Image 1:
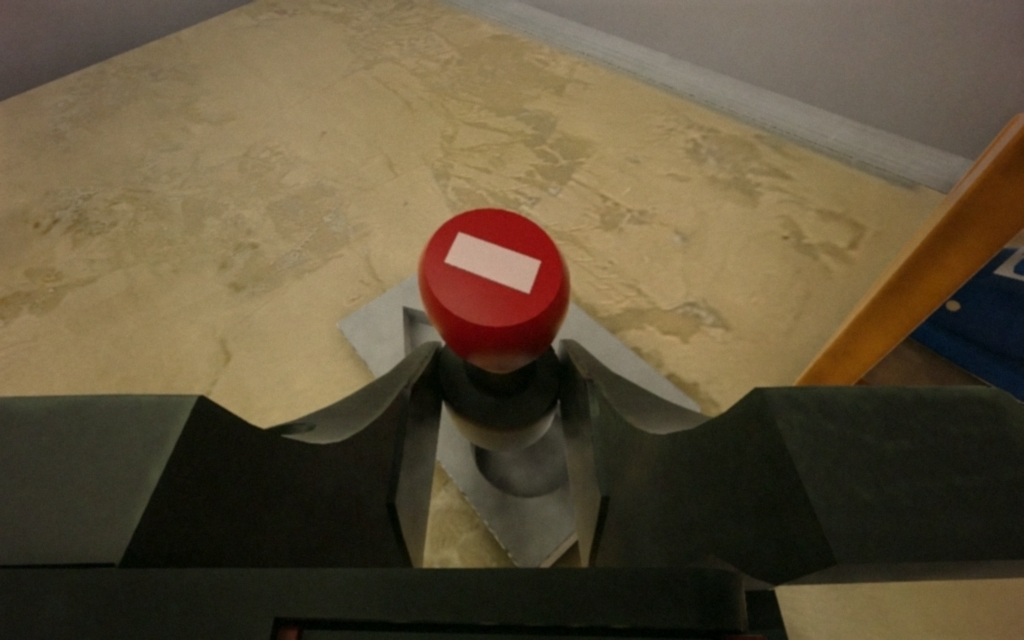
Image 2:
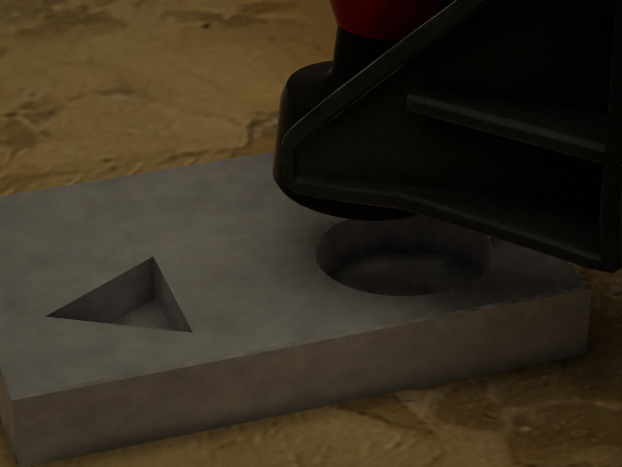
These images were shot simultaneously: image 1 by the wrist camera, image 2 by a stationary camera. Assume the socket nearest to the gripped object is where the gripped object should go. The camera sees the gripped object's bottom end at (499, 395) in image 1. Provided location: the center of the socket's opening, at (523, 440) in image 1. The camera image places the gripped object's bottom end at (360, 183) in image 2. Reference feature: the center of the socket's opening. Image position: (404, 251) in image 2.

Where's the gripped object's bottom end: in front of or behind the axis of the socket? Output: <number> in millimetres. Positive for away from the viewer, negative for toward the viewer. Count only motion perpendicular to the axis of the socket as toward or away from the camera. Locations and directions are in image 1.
10
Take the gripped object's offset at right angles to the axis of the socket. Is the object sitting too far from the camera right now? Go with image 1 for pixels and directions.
Yes
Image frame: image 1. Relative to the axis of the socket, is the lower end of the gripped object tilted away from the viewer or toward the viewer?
Away
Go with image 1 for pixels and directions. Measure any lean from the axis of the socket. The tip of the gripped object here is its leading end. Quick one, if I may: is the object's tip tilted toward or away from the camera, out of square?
Away
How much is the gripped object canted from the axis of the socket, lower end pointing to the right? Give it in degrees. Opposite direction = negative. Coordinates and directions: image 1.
-3
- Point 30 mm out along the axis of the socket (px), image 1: (516, 404)
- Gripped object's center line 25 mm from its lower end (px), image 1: (496, 363)
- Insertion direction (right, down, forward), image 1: [0.09, 0.57, 0.81]
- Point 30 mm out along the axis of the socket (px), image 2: (407, 134)
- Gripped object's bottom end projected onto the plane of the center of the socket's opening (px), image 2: (359, 258)
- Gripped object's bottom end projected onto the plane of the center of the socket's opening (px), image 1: (505, 418)
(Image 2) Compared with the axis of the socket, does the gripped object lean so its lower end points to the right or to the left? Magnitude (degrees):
6° left
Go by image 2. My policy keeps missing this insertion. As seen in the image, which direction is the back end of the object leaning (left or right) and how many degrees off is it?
Right, 6 degrees
